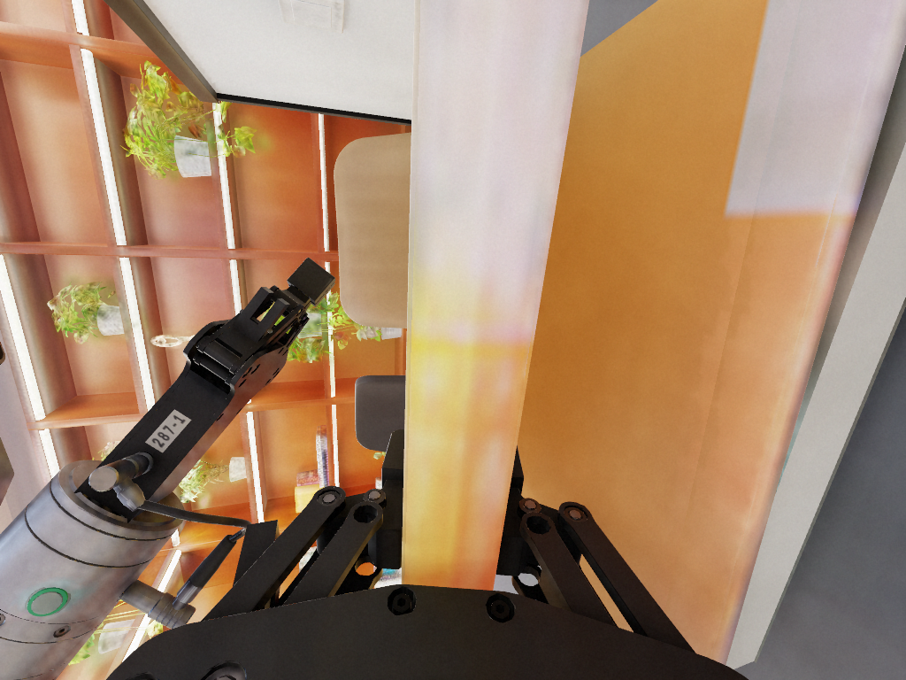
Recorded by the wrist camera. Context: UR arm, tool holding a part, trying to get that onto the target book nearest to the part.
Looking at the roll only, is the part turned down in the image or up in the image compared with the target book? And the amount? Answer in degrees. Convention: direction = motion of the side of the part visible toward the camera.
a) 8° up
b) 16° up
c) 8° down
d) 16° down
c
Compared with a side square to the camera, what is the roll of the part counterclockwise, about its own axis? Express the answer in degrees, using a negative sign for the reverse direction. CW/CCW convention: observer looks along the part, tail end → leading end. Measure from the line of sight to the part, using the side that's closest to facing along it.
-26
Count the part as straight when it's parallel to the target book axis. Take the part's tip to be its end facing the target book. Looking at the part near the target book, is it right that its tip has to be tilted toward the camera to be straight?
No
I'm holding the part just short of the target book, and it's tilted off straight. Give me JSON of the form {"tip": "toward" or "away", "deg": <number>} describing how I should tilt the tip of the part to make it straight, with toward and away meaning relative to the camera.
{"tip": "away", "deg": 16}
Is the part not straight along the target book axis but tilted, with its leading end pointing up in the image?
No
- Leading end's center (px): (482, 368)
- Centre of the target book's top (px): (574, 343)
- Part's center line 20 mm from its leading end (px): (430, 364)
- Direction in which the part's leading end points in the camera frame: [1.00, 0.07, 0.01]
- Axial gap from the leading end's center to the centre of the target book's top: 40.6 mm
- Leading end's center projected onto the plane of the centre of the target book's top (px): (573, 361)
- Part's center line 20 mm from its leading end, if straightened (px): (431, 371)
